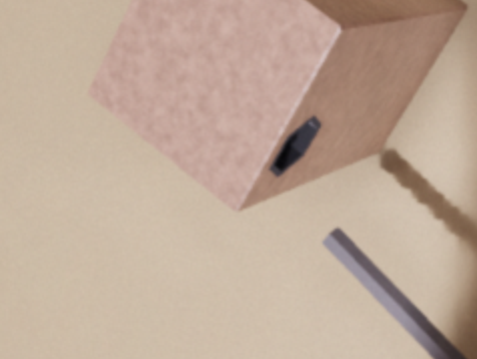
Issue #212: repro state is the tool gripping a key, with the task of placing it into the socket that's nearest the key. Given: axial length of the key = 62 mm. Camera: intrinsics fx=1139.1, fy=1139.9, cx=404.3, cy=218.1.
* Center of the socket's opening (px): (295, 146)
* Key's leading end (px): (331, 235)
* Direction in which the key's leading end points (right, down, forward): [-0.69, -0.70, 0.20]
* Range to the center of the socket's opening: 18.4 cm
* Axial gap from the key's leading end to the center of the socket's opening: 11 mm
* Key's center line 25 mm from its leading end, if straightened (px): (447, 327)
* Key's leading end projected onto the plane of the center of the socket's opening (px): (282, 197)
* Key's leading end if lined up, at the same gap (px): (347, 187)
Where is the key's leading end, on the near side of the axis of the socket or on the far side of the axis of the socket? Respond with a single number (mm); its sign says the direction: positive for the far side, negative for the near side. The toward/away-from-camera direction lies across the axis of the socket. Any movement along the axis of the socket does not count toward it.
+12
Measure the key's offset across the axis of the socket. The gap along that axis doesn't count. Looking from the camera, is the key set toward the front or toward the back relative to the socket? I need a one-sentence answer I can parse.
It is set toward the back.
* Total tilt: 8°
